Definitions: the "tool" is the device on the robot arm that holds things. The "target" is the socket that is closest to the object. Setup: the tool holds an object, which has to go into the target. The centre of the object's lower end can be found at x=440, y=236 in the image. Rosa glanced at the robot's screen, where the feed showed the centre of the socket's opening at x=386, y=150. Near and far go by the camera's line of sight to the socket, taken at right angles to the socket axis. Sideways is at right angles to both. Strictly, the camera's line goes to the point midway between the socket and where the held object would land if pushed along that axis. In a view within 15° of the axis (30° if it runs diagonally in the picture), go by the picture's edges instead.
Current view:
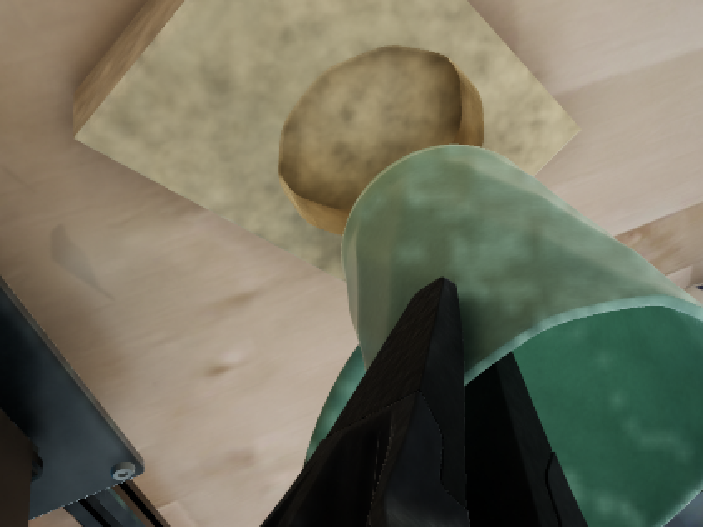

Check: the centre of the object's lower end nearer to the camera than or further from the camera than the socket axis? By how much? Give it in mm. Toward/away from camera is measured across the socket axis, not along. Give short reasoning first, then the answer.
Leading end at x=440, y=236, socket at x=386, y=150
Gap along the axis ≈ 19.8 mm
Pushed straight in, it lands at x=419, y=204
Its miss has a component of 63.3 px further from the camera
Scale that way ≈ 2.23 px/mm
Offset = 63.3 / 2.23 = 28.4 mm
=> further, 28.4 mm
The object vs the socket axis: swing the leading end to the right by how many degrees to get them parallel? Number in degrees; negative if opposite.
0
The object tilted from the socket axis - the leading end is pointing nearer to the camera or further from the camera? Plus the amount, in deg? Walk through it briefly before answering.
Leading end at x=440, y=236
50 mm back along its center line: x=495, y=323
If it were straight, that would be at x=508, y=339
The difference has a component of 18.0 px nearer to the camera
At about 2.07 px/mm, that's 18.0 / 2.07 = 8.7 mm
Its back end leans asin(8.7 / 50) = 10° that way, so its leading end points further from the camera
=> further, 10 degrees
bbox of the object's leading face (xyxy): [342, 143, 532, 318]
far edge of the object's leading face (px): x=482, y=299
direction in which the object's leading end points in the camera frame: [-0.29, -0.48, 0.83]
